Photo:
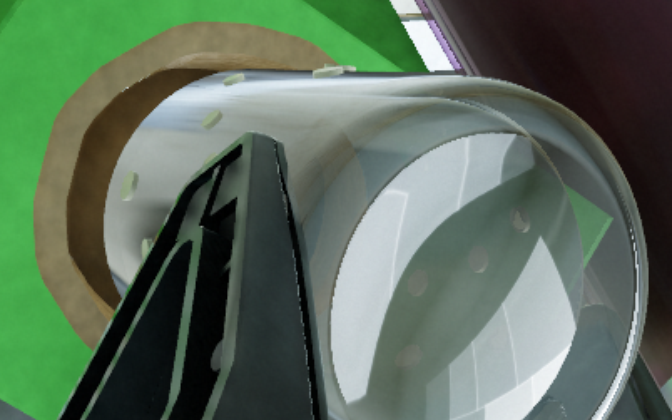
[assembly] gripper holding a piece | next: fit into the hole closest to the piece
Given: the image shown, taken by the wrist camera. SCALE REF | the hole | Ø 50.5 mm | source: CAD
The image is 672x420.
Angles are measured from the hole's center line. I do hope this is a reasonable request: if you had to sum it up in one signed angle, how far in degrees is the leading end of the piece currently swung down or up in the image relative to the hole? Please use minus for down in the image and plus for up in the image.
+6°
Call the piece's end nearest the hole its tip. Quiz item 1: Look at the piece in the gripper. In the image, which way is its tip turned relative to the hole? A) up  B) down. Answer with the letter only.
A
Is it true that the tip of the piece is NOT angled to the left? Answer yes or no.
no
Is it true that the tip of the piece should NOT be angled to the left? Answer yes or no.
yes
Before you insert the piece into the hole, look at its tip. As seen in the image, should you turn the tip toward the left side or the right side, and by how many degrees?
The right side, 13 degrees
